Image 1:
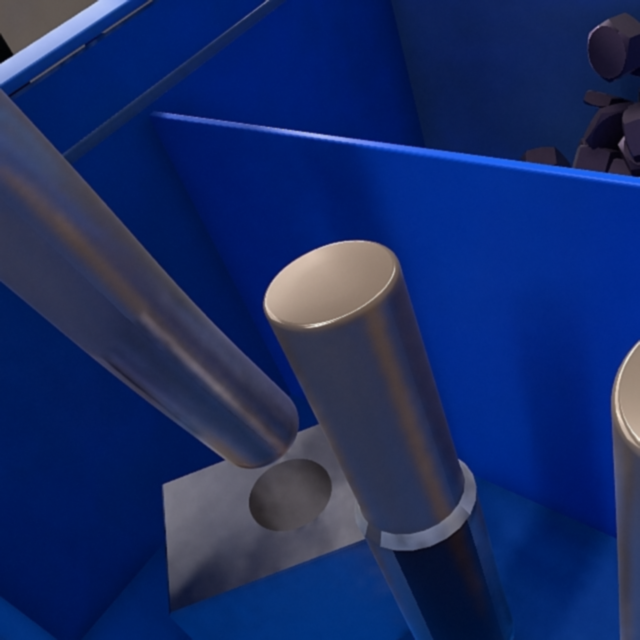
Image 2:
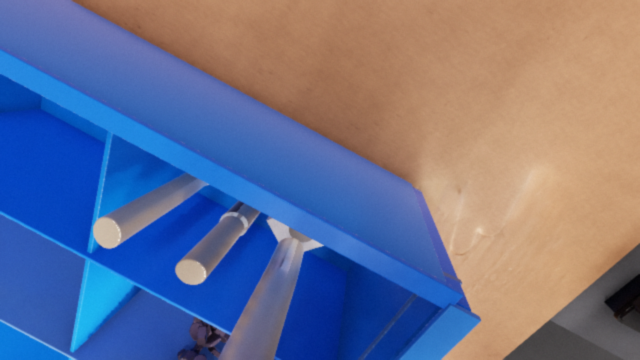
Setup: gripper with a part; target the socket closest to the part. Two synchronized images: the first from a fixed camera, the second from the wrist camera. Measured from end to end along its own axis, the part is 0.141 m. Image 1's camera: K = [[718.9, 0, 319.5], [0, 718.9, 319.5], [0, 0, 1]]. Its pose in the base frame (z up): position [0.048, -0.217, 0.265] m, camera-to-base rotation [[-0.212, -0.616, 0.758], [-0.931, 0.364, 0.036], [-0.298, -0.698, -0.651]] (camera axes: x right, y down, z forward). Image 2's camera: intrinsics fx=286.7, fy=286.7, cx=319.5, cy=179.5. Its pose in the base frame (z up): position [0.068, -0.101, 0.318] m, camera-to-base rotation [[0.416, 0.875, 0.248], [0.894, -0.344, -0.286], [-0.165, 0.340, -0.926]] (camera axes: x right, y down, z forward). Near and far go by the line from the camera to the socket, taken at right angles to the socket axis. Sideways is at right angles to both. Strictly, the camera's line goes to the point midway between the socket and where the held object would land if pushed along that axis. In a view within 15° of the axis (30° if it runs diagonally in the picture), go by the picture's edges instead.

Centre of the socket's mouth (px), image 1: x=289, y=493
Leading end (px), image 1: x=262, y=433
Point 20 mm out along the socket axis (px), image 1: x=259, y=443
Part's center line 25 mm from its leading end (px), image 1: x=198, y=373
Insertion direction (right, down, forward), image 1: [0.30, 0.70, 0.65]
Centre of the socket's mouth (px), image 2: x=301, y=231
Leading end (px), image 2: x=290, y=248
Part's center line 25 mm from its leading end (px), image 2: x=283, y=265
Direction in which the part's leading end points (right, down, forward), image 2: [0.06, -0.18, 0.98]
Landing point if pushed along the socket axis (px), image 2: x=298, y=231
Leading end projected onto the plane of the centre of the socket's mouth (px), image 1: x=299, y=494
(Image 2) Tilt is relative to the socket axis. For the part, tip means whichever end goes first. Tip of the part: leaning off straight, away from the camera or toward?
Away
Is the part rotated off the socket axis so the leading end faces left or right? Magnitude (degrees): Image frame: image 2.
Left, 1 degree
